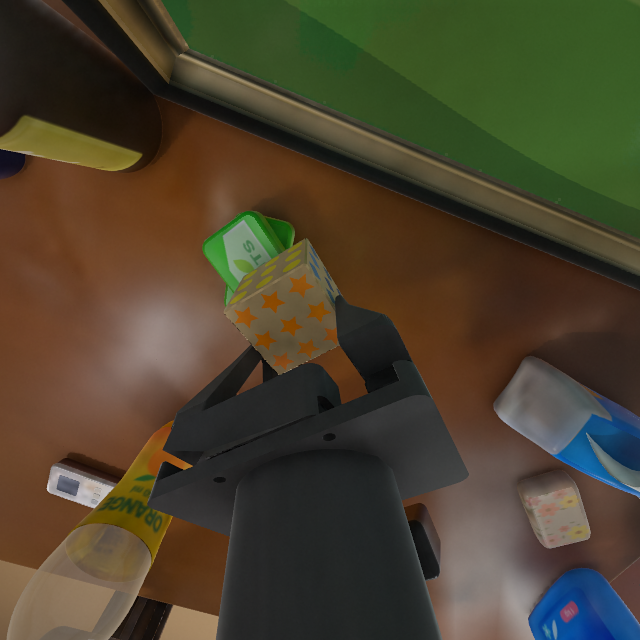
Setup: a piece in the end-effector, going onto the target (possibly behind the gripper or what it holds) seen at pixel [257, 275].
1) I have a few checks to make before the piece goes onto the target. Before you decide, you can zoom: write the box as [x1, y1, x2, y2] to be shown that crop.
[130, 130, 480, 480]
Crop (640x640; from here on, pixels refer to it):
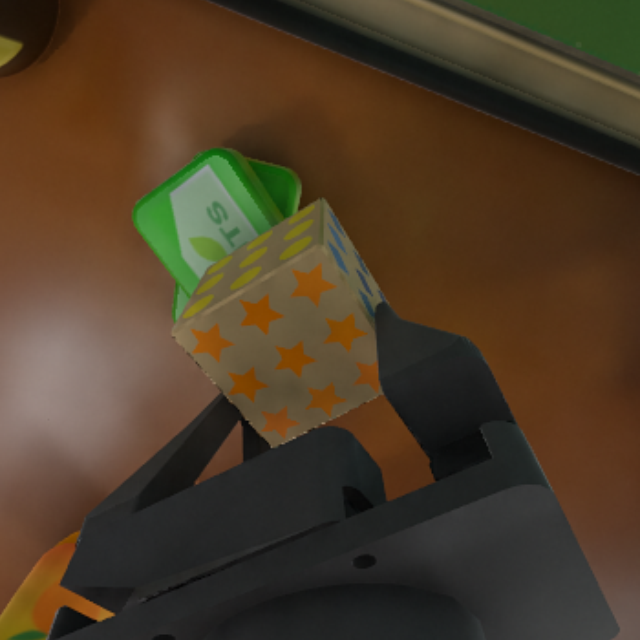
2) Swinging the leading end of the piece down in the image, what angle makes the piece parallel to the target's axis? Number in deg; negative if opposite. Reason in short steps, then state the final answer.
Leading end at [301, 289]
50 mm back along its center line: [294, 351]
If it were straight, that would be at [282, 328]
The difference has a component of 24.4 px down in the image
At about 2.99 px/mm, that's 24.4 / 2.99 = 8.2 mm
Its back end leans asin(8.2 / 50) = 9° that way, so its leading end points up in the image
So: 9
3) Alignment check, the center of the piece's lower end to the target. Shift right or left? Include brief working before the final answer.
Leading end at [301, 289], target at [232, 265]
Gap along the axis ≈ 10.9 mm
Pushed straight on, it lands at [305, 282]
Its miss has a component of 71.7 px right
Scale that way ≈ 2.35 px/mm
Offset = 71.7 / 2.35 = 30.5 mm
So: Left
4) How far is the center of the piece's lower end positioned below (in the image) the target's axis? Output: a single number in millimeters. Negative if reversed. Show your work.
Leading end at [301, 289], target at [232, 265]
Gap along the axis ≈ 10.9 mm
Pushed straight on, it lands at [305, 282]
Its miss has a component of 17.1 px down in the image
Scale that way ≈ 2.34 px/mm
Offset = 17.1 / 2.34 = 7.3 mm
So: 7.3
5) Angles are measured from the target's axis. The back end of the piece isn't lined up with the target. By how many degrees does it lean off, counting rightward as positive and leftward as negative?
+4°
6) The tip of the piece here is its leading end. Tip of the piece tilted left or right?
Left
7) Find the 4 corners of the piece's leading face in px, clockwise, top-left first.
[205, 267], [323, 195], [392, 309], [284, 367]
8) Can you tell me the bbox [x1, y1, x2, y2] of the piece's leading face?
[205, 195, 392, 367]
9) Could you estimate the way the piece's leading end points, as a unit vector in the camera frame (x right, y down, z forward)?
[-0.03, -0.50, 0.87]
